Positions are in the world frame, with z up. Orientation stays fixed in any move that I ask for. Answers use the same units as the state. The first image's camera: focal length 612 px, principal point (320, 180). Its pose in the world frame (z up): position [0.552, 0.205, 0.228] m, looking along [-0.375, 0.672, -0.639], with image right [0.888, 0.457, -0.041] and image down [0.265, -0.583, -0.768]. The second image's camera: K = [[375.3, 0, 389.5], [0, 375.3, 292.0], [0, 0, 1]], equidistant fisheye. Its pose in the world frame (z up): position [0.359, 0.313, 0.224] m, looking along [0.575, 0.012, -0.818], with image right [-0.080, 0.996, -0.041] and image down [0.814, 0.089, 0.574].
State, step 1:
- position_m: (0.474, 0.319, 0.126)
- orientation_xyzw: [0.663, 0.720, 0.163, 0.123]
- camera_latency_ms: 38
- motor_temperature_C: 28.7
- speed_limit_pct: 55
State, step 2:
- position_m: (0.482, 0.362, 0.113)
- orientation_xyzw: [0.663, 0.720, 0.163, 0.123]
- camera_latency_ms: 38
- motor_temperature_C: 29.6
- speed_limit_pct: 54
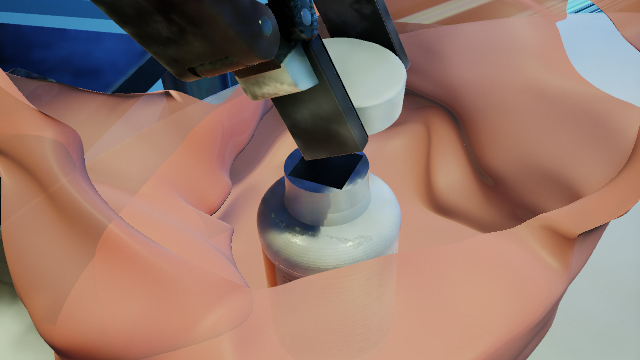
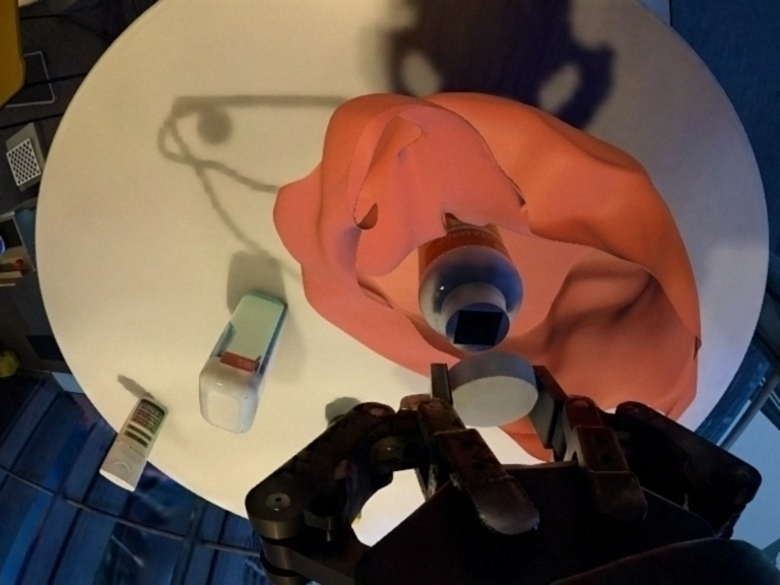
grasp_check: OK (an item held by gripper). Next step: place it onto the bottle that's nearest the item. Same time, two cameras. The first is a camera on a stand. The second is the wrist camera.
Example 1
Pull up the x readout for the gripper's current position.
0.482
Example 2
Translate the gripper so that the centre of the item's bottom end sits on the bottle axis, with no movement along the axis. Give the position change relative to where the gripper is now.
(-0.006, -0.003, 0.000)
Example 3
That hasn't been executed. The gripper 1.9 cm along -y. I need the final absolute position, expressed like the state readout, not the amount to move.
(0.482, 0.343, 0.113)
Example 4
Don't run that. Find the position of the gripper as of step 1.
(0.474, 0.319, 0.126)
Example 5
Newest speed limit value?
54%
